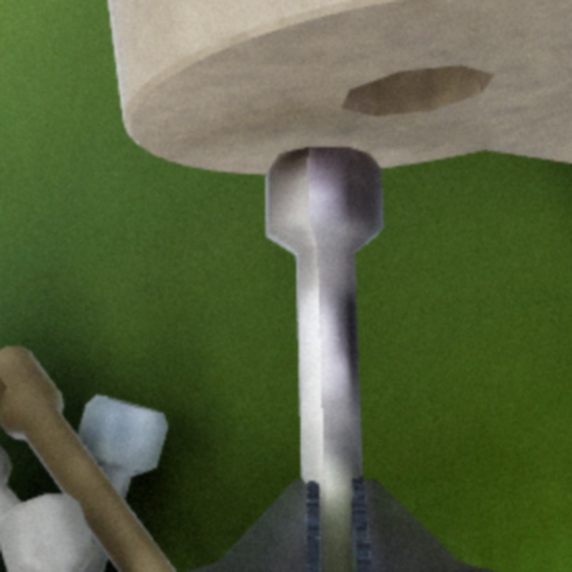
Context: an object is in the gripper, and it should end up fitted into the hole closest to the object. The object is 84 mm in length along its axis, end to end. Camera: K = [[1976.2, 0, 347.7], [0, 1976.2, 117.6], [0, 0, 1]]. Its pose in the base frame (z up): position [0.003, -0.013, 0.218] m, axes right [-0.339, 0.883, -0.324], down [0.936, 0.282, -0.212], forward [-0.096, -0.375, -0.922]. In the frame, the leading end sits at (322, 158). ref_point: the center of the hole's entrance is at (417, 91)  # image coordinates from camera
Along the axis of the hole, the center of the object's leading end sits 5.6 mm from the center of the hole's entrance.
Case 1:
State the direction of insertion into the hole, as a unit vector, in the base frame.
[-0.86, -0.50, 0.00]

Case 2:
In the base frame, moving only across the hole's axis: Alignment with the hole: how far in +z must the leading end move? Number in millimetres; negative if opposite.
-5

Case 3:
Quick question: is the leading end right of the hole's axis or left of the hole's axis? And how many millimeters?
left, 10 mm

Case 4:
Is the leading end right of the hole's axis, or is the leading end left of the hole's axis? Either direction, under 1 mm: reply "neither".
left

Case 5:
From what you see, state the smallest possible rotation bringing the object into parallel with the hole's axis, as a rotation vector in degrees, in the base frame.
[-1, 2, 7]

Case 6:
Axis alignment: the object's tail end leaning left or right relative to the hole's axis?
left

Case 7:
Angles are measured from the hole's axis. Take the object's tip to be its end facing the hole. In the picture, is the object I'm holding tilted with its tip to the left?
No

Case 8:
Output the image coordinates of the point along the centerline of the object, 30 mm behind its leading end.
(332, 484)

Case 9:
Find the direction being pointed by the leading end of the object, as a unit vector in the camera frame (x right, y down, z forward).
[-0.03, -0.96, 0.27]

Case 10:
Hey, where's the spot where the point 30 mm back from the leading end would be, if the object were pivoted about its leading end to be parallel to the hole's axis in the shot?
(372, 480)

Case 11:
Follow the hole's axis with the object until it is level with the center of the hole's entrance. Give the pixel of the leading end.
(313, 101)

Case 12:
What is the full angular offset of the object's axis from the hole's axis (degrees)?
7°
